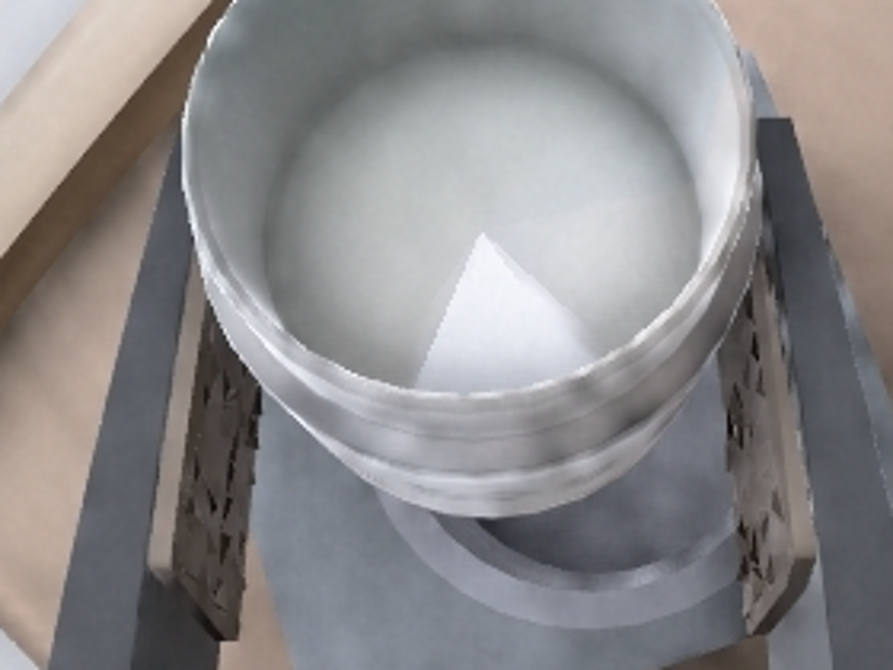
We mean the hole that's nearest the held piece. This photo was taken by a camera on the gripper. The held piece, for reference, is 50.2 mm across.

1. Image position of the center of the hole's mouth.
x=589, y=389
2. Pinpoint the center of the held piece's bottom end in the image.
x=491, y=303
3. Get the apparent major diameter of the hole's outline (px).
403 px
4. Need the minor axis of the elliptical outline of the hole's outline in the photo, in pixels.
394 px
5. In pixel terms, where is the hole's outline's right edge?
x=792, y=383
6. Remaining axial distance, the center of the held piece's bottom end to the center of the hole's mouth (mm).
Unclear from nearly end-on: probably 15 to 31 mm. A look from the side would help.
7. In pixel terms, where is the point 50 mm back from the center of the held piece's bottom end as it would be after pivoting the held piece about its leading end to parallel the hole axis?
x=408, y=205
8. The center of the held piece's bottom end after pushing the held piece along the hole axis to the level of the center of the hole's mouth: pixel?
x=509, y=324
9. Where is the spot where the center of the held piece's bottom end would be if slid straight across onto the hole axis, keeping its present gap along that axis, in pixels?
x=582, y=377
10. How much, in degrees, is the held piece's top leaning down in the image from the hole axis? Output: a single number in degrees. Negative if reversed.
-8
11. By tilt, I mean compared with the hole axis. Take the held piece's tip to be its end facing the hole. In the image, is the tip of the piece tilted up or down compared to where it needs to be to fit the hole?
down
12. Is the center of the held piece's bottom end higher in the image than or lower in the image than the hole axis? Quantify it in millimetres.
Higher, 8.9 mm
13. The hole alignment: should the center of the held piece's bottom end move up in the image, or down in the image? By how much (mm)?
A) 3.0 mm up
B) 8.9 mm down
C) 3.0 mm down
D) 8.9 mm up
B
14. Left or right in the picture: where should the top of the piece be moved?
Left
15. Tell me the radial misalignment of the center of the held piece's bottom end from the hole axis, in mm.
13.7 mm
